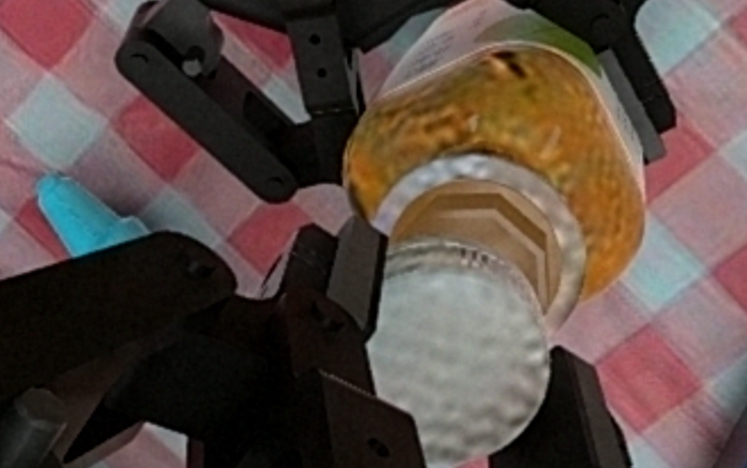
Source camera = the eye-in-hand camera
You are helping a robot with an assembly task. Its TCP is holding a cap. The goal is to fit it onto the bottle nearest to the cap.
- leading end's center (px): [437, 332]
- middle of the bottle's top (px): [468, 283]
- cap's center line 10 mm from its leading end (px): [437, 360]
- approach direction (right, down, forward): [0.19, -0.26, 0.95]
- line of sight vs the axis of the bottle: 24°
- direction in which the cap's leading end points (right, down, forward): [0.05, -0.27, 0.96]
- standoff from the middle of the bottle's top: 0.0173 m
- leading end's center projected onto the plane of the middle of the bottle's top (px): [449, 290]
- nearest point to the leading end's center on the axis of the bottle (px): [457, 324]
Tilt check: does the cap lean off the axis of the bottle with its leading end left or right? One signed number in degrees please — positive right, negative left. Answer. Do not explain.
-8
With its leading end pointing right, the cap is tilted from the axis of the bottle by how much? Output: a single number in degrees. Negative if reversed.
-8
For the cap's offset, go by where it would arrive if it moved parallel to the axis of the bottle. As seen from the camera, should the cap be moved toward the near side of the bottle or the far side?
near
